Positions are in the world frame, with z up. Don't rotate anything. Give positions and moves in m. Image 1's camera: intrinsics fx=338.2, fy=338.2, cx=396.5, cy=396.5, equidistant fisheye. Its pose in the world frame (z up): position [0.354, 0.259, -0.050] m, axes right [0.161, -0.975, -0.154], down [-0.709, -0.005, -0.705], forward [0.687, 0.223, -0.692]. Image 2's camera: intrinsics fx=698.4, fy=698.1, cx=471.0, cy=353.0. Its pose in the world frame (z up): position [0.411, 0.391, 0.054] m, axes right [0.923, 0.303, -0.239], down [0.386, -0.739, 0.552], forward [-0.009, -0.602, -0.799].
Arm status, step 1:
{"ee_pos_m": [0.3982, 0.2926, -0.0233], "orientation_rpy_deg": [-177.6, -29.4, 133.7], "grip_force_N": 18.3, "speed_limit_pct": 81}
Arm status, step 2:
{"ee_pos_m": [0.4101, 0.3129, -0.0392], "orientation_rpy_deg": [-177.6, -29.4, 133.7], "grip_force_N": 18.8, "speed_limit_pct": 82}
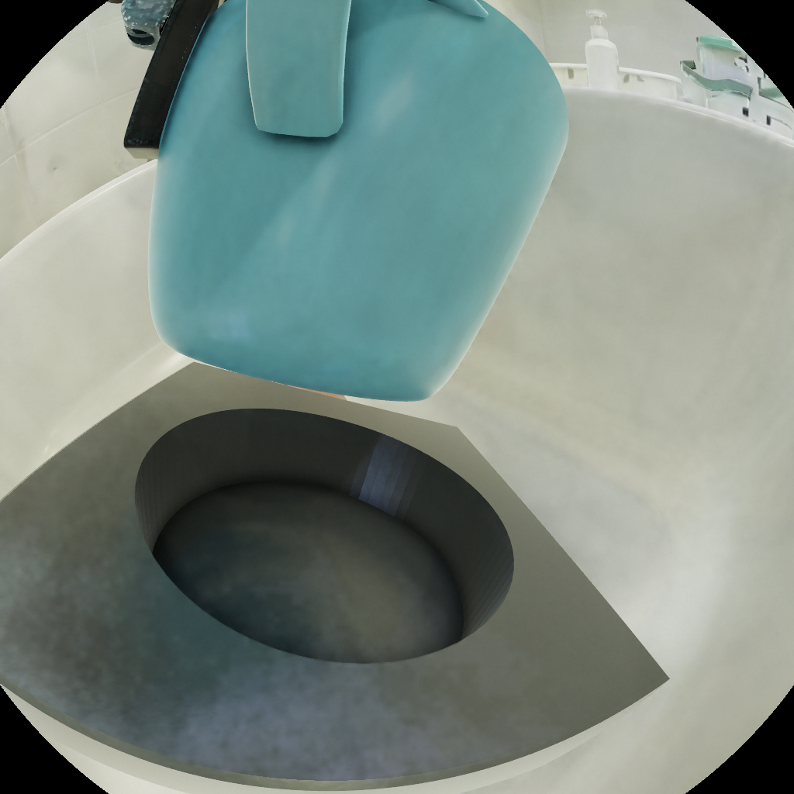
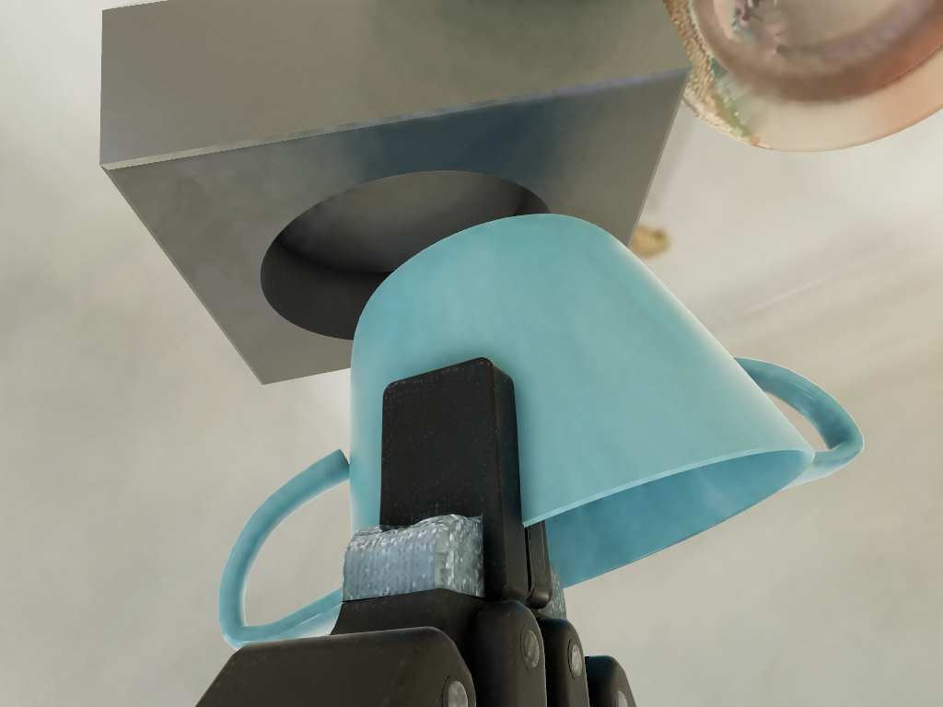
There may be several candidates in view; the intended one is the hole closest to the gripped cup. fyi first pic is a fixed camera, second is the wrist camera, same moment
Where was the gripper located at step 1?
[0.3982, 0.2926, -0.0233]
